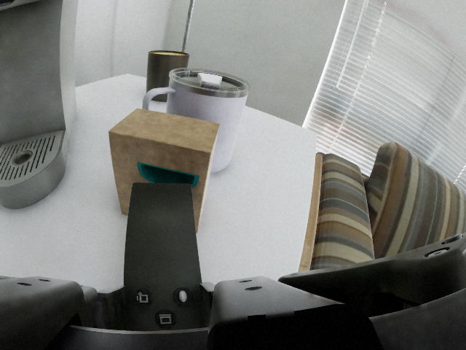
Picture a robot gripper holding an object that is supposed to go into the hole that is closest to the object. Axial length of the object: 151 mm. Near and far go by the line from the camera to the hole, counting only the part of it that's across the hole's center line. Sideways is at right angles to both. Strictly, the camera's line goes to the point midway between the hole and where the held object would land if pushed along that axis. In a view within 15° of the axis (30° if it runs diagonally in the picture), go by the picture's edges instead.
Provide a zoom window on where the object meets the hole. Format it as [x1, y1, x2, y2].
[0, 60, 270, 330]
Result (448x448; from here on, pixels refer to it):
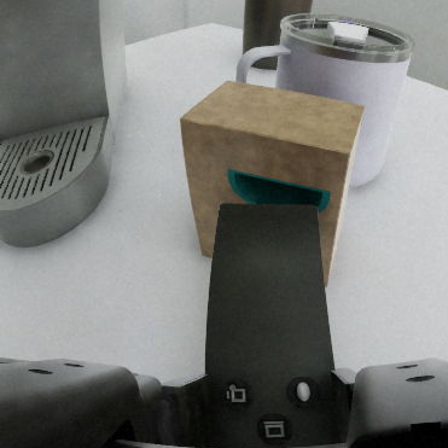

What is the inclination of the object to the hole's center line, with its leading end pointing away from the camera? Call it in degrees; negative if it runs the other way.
-3

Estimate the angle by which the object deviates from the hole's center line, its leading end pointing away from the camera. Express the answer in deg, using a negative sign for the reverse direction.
-3

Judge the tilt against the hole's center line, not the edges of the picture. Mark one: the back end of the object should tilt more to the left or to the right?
left
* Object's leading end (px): (268, 214)
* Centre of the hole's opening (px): (276, 195)
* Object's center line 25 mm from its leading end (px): (267, 270)
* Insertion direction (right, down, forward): [0.06, -0.59, 0.80]

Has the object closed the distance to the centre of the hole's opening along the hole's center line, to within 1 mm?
No
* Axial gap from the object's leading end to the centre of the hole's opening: 12.6 mm
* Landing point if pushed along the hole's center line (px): (278, 195)
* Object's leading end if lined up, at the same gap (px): (267, 215)
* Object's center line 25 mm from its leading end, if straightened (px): (246, 261)
